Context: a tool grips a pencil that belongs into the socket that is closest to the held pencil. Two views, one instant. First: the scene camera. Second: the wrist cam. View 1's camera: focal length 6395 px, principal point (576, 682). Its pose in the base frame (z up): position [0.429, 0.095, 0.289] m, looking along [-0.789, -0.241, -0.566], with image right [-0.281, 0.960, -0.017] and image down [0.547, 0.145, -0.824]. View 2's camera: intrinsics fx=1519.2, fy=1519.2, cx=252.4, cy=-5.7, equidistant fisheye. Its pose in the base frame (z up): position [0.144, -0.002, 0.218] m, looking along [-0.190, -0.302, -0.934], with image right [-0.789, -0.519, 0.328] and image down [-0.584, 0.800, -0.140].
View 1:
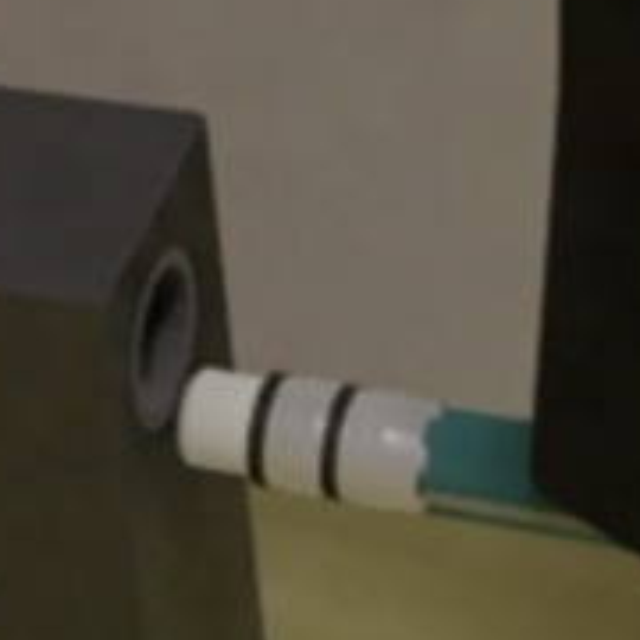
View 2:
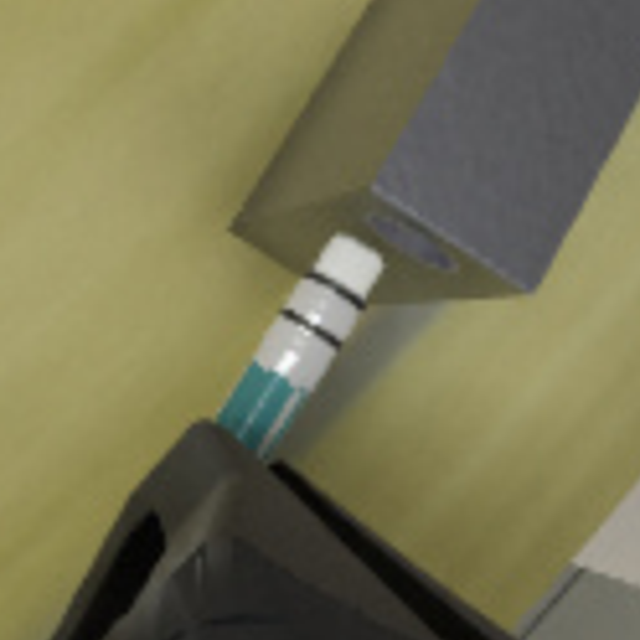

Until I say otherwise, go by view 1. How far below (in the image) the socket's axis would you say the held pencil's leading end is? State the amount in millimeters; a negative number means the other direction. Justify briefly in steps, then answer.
Leading end at (190, 415), socket at (164, 339)
Gap along the axis ≈ 3.0 mm
Pushed straight in, it lands at (148, 409)
Its miss has a component of 71.5 px down in the image
Scale that way ≈ 14.79 px/mm
Offset = 71.5 / 14.79 = 4.8 mm
=> 4.8
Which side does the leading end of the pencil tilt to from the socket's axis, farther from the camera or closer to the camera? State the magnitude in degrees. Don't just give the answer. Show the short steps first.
If it were straight, the pencil would be seen about 72° from end-on
It's seen about 74° from end-on
Its tail end leans 74 - 72 = 2° farther from the camera, so its leading end points closer to the camera
=> 2° closer
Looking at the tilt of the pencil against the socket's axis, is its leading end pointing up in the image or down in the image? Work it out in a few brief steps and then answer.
Leading end at (190, 415)
20 mm back along its center line: (474, 465)
If it were straight, that would be at (474, 455)
The difference has a component of 10.0 px down in the image
At about 14.98 px/mm, that's 10.0 / 14.98 = 0.7 mm
Its tail end leans asin(0.7 / 20) = 2° that way, so its leading end points up in the image
=> Up
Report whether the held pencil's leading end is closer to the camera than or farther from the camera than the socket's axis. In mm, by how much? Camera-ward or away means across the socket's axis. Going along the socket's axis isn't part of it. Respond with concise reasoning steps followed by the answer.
View 1: leading end at (190, 415), socket at (164, 339)
View 2: leading end at (360, 247), socket at (411, 243)
Let g be the gap along the axis, d the offset away from view 1's camera, and s the offset downward in view 1
s ≈ 4.8 mm
In view 1 it looks 2.5 mm out along the axis: 0.95 g + 0.31 d = 2.5
In view 2 it looks -4.7 mm across the axis (right is positive): 0.57 d - 0.82 s = -4.7
Solving: g = 3.1 mm, d = -1.3 mm
=> 1.3 mm closer
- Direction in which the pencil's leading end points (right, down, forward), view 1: [-0.96, -0.18, 0.21]
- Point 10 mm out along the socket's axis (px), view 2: (366, 319)
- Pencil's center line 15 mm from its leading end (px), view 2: (291, 360)
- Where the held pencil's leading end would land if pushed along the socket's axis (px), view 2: (374, 225)
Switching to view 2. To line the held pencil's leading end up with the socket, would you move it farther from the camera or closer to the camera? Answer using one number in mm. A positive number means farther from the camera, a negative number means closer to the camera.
-1.8
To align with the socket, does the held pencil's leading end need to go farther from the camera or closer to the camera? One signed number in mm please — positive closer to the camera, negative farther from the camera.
1.8
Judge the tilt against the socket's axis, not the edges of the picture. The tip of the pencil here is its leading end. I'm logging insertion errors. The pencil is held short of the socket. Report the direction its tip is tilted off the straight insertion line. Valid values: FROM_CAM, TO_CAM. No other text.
TO_CAM
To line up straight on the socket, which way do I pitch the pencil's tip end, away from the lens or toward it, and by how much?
Away from the lens, 3°
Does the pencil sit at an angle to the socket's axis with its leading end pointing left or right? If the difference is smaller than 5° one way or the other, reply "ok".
ok
